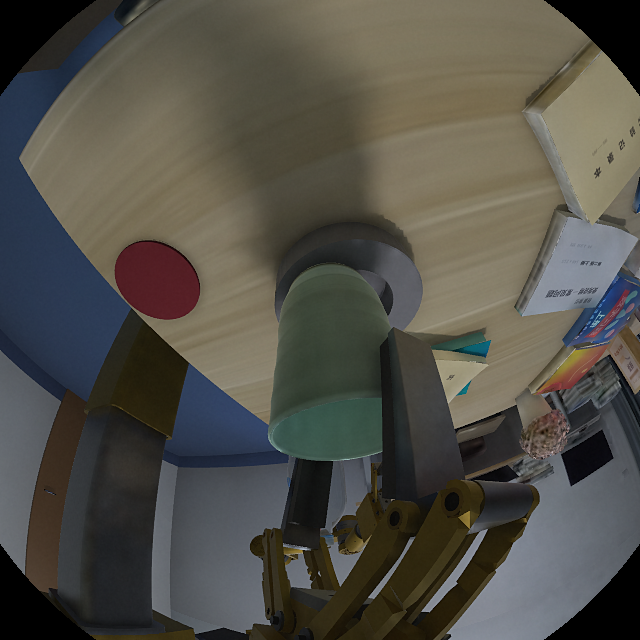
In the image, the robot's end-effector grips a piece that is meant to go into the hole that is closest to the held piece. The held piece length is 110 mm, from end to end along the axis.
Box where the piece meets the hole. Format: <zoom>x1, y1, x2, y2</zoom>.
<zoom>150, 180, 470, 500</zoom>
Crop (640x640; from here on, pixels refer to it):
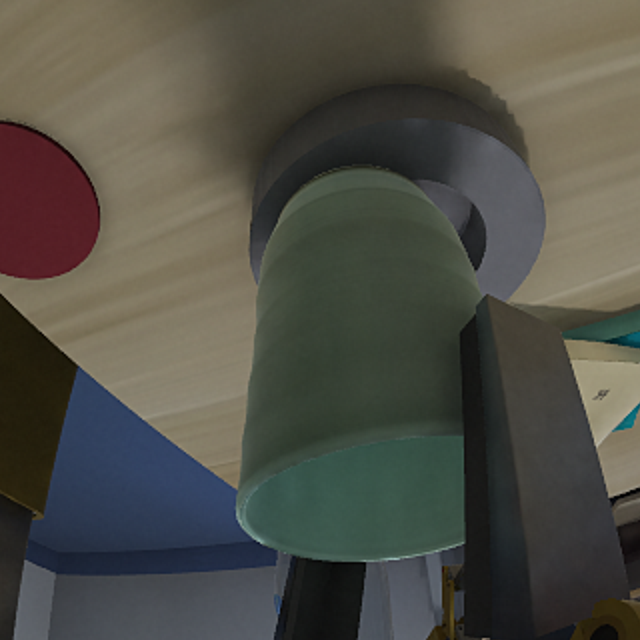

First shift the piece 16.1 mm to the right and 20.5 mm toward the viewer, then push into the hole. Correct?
Not yet. That move goes the wrong way. Move the piece 16.1 mm to the right and 20.5 mm away from the viewer. Then slide it straight in.

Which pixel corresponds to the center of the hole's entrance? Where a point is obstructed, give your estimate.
(402, 255)

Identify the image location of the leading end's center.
(356, 233)

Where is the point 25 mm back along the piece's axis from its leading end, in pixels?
(362, 278)

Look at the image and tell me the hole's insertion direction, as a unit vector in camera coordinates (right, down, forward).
[-0.07, -0.70, 0.71]

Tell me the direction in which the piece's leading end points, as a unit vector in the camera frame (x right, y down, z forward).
[-0.06, -0.69, 0.72]

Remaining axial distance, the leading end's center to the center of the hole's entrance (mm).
5.1 mm

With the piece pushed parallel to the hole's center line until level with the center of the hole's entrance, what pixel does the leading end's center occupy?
(355, 224)

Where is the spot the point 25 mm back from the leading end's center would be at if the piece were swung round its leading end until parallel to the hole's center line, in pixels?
(363, 279)
